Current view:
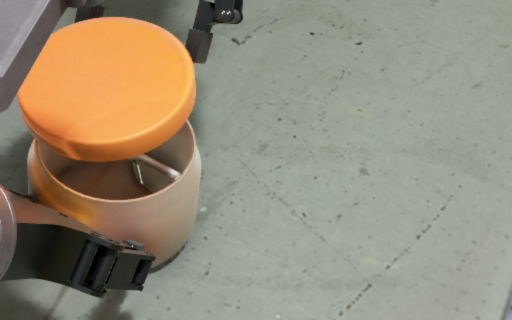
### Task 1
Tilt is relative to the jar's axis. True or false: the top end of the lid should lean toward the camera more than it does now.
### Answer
False

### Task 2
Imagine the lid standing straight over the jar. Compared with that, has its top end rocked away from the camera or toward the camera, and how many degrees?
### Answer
Toward the camera, 2.0 degrees.

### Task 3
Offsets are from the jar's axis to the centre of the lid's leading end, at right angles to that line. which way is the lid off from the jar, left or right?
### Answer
left

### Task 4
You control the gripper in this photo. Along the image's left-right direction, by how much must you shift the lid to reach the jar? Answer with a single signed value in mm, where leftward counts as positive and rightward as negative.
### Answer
-5 mm

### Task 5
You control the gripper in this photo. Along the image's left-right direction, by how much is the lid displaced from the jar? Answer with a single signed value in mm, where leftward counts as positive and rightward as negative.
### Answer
+5 mm

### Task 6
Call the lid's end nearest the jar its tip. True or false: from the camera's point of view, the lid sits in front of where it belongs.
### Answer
False

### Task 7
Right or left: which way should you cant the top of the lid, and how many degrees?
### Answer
Right, 7.8 degrees

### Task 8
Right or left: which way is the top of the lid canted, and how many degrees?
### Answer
Left, 7.8 degrees

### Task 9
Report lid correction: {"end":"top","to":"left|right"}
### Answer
{"end":"top","to":"right"}
